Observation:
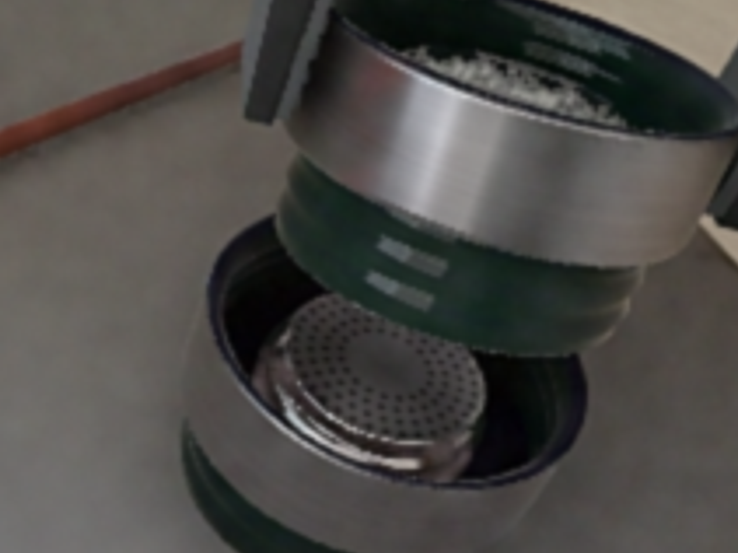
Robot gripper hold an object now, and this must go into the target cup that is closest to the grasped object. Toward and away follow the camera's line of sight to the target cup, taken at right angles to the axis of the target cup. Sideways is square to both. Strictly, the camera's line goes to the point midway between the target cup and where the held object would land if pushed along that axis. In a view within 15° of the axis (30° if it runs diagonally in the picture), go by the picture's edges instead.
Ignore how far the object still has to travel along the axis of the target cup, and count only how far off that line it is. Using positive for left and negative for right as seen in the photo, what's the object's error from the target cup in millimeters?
-1 mm
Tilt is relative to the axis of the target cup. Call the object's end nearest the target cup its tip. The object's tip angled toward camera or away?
toward
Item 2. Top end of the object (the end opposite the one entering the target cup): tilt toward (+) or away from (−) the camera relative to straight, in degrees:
-14°
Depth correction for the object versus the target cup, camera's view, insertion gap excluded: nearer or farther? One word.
nearer
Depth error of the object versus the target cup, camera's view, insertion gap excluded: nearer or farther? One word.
farther
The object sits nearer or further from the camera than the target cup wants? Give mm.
Further, 9 mm.
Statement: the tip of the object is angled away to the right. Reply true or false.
true
